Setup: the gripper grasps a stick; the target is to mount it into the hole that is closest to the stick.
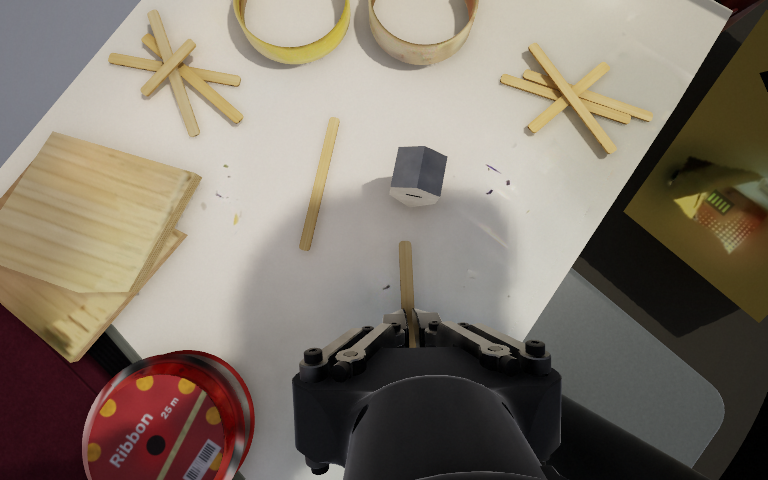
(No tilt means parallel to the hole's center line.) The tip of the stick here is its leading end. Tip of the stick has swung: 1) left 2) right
1

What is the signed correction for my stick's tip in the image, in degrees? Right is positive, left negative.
13°
